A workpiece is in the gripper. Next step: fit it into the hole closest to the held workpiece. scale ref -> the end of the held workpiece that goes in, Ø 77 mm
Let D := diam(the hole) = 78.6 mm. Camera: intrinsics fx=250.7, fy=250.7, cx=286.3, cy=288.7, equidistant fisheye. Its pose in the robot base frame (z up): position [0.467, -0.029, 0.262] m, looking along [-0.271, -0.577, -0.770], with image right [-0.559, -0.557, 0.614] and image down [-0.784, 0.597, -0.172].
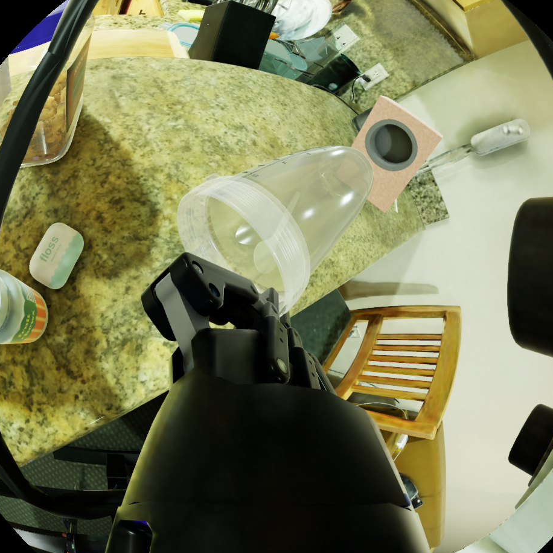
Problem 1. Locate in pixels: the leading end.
(347, 172)

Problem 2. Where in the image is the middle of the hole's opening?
(390, 145)

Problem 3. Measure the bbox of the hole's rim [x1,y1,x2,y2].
[369, 124, 412, 166]

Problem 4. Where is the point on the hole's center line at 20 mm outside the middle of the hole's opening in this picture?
(388, 146)

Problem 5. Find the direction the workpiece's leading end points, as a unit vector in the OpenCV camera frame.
[0.58, -0.61, 0.54]

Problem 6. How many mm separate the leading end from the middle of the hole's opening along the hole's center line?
Can't tell exactly from this far: roughly 180 to 229 mm. A closer look would settle it.

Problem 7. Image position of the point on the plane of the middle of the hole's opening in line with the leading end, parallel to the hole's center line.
(386, 148)

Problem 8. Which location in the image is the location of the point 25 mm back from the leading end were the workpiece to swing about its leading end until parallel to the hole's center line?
(338, 178)

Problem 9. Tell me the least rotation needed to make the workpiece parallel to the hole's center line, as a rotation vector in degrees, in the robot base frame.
[3, 0, -1]

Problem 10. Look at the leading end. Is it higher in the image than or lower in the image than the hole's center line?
lower

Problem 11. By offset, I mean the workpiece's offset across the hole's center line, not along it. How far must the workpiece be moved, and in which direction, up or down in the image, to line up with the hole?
8.2 mm up

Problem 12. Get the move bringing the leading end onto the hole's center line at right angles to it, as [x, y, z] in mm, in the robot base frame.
[2.0, 0.0, 10.0]

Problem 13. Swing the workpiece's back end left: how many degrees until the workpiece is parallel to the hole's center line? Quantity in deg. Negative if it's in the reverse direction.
-1

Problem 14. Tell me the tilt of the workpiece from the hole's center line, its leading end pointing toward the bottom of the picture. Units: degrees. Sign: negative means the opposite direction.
-2

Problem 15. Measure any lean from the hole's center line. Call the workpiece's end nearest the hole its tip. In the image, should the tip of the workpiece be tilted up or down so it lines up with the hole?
down
